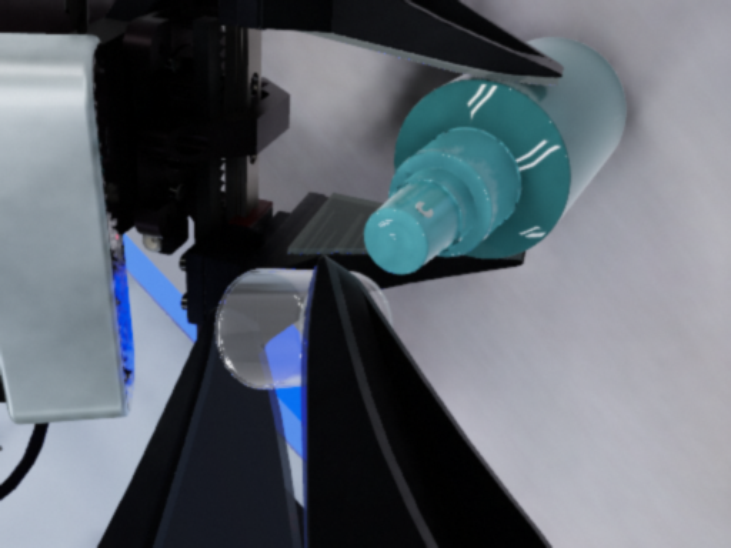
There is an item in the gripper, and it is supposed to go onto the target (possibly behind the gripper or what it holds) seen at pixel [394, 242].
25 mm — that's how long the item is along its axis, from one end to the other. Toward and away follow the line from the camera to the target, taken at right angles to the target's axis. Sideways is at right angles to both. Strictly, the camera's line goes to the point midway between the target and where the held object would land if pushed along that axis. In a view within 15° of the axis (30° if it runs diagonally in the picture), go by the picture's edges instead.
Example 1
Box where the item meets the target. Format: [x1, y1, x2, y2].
[110, 140, 470, 500]
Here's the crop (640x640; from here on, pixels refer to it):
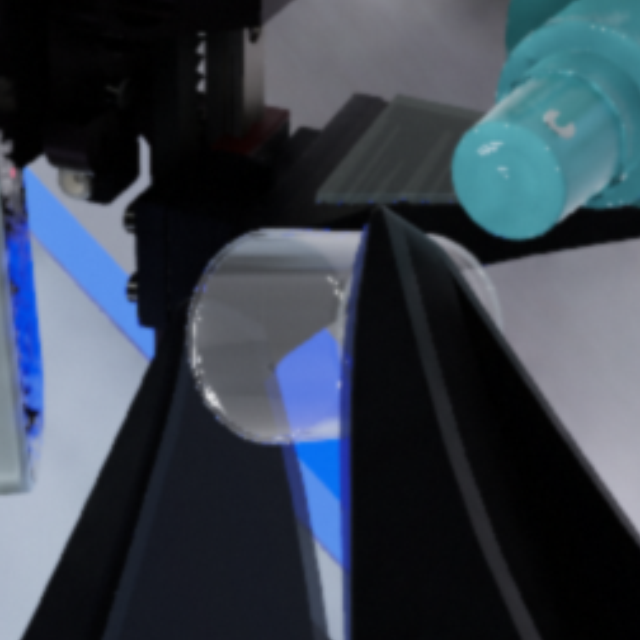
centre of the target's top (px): (506, 183)
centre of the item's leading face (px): (418, 332)
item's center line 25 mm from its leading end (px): (265, 336)
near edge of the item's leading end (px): (491, 280)
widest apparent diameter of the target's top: 128 px
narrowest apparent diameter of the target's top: 105 px
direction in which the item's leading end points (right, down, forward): [0.52, 0.04, 0.85]
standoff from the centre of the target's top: 20.6 mm
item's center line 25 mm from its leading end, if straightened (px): (283, 459)
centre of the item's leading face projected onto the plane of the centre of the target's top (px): (504, 250)
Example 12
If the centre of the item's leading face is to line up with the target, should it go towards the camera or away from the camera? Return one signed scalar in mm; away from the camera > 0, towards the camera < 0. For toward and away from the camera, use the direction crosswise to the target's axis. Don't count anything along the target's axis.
-6.5
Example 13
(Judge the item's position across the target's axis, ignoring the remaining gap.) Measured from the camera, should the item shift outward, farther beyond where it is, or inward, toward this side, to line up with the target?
Inward
